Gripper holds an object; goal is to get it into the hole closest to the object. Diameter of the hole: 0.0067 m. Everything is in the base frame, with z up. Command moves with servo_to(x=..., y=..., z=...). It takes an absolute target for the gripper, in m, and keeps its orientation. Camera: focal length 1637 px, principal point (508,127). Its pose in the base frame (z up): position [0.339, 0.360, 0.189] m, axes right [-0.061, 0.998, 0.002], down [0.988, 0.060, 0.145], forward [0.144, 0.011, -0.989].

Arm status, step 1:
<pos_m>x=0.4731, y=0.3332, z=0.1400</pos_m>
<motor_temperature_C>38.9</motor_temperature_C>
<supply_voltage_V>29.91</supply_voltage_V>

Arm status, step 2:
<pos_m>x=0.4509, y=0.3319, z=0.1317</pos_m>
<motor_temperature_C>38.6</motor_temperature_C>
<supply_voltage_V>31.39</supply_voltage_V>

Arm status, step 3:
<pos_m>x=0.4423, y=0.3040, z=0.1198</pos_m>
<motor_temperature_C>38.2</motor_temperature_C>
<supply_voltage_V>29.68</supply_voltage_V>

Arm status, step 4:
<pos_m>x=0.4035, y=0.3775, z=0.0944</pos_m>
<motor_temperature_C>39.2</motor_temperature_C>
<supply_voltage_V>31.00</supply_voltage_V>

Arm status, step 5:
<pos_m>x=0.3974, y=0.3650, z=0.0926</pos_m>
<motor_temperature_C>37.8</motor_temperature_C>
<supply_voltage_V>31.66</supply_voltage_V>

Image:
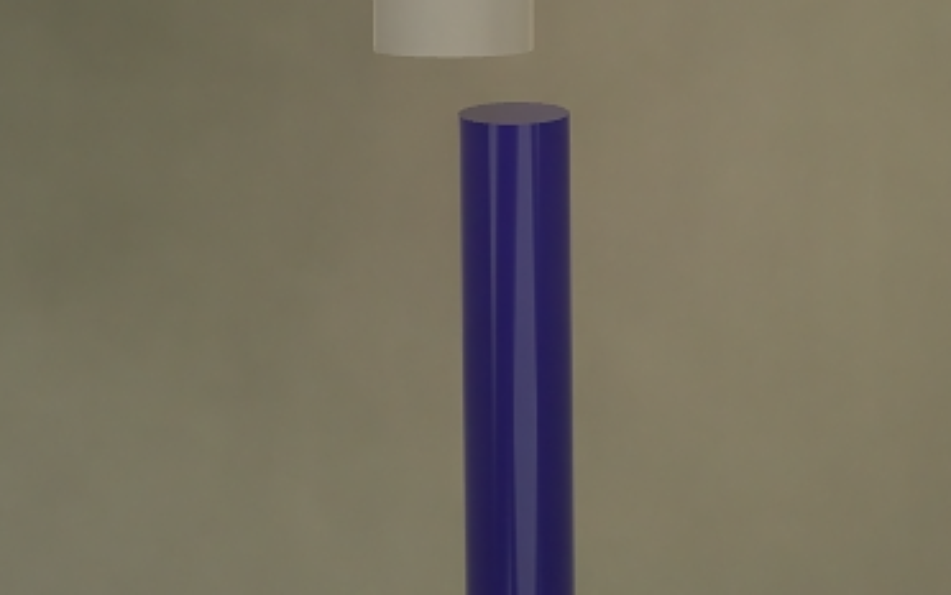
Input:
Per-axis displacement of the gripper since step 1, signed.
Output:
x=-0.0757, y=0.0318, z=-0.0474
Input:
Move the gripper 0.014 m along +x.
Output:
servo_to(x=0.4114, y=0.3650, z=0.0926)
